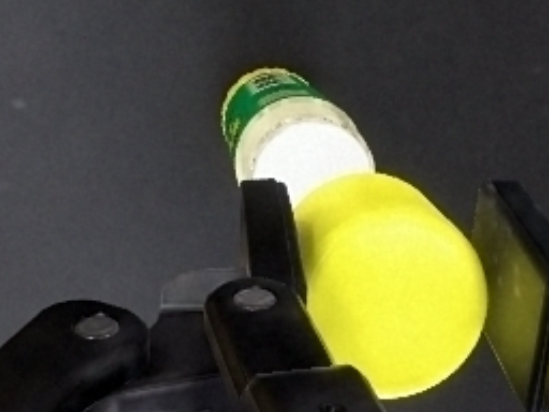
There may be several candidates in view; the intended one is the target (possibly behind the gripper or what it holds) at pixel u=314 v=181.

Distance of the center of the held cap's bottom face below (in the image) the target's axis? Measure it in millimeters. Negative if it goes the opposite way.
8

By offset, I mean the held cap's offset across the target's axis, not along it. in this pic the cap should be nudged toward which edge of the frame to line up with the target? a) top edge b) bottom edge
a

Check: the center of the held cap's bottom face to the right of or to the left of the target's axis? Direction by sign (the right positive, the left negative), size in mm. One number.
5

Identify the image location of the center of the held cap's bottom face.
(362, 257)

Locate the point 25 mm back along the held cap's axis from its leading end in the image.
(388, 300)

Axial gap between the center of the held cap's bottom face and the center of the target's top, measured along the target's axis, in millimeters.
Hard to tell from nearly end-on: probably 27 to 49 mm. A look from the side would settle it.

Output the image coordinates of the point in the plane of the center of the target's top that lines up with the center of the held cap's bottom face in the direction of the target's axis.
(338, 220)

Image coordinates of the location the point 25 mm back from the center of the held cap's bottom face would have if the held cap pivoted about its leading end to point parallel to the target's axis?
(388, 298)
